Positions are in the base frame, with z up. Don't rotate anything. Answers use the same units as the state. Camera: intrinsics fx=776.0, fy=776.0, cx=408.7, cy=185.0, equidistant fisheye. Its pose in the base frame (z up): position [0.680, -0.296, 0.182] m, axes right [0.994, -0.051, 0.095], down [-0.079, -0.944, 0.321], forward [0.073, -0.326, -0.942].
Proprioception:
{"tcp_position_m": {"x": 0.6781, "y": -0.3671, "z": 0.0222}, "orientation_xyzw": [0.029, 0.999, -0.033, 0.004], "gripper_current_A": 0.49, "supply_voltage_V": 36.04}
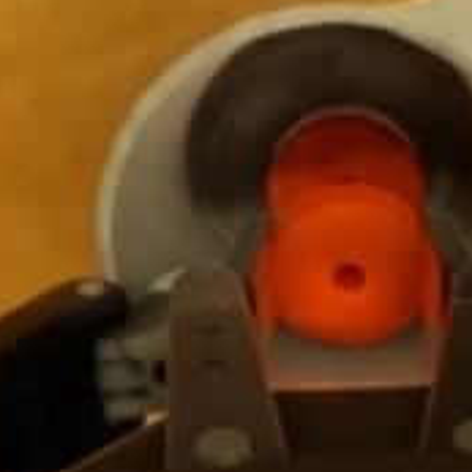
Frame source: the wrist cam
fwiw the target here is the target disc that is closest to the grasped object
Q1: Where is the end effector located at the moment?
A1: {"x": 0.6781, "y": -0.3671, "z": 0.0222}
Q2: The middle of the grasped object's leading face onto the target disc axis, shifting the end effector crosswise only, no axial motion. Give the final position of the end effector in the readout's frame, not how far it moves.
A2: {"x": 0.6789, "y": -0.3549, "z": 0.0222}
